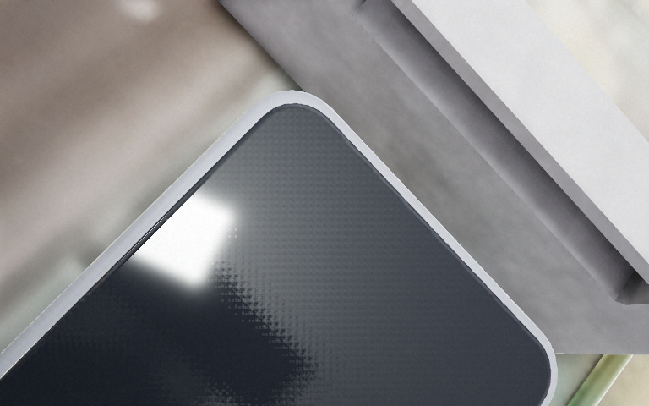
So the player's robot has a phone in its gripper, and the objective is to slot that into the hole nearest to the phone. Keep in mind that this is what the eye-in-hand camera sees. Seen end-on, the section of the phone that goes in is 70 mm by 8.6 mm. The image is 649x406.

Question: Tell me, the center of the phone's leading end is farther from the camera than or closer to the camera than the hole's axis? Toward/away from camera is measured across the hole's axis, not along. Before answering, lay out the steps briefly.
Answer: Leading end at [434, 225], hole at [506, 156]
Gap along the axis ≈ 15.6 mm
Pushed straight in, it lands at [484, 163]
Its miss has a component of 18.8 px farther from the camera
Scale that way ≈ 3.27 px/mm
Offset = 18.8 / 3.27 = 5.7 mm
Answer: farther
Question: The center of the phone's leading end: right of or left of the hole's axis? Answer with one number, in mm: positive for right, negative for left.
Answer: -2.1
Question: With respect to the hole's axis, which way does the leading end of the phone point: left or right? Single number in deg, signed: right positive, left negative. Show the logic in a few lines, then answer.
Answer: Leading end at [434, 225]
30 mm back along its center line: [317, 363]
If it were straight, that would be at [323, 363]
The difference has a component of 4.9 px left
At about 6.59 px/mm, that's 4.9 / 6.59 = 0.7 mm
Its back end leans asin(0.7 / 30) = 1° that way, so its leading end points right
Answer: 1
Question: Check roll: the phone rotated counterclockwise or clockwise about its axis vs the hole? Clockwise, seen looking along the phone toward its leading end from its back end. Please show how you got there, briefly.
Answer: Across its leading end, its midline runs from [308, 90] to [550, 350]
Matched to the hole, that would run from [306, 91] to [553, 350]
So it's rolled about 2° clockwise
Answer: clockwise
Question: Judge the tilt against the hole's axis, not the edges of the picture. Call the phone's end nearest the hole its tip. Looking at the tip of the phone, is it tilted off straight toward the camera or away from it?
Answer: Toward
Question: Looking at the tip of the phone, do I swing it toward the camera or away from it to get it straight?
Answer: Away
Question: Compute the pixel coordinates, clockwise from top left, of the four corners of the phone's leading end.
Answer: [299, 96], [316, 84], [565, 352], [536, 348]
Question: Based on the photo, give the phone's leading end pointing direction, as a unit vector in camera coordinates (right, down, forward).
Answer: [0.65, -0.70, 0.31]
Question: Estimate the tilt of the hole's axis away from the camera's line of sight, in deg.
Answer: 56°
